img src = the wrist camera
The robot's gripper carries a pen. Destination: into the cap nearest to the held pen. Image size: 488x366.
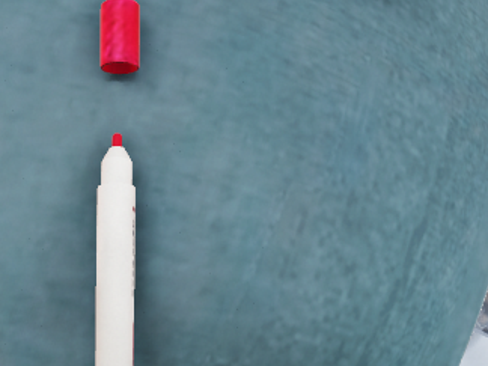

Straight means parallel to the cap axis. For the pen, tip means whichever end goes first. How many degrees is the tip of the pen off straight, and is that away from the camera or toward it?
16°, away from the camera
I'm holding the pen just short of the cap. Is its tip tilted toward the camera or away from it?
Away from the camera.
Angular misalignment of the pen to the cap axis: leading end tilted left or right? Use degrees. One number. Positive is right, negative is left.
1
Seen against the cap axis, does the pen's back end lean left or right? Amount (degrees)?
Left, 1°
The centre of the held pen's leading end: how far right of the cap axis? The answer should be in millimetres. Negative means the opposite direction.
-1.0
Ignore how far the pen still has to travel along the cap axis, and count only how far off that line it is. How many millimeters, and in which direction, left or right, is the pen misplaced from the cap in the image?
1.0 mm, left
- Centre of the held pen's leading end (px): (117, 134)
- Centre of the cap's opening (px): (119, 68)
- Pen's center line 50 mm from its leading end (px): (115, 252)
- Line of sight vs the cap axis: 70°
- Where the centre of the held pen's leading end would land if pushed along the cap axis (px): (117, 69)
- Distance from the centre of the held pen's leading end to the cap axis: 2.3 mm
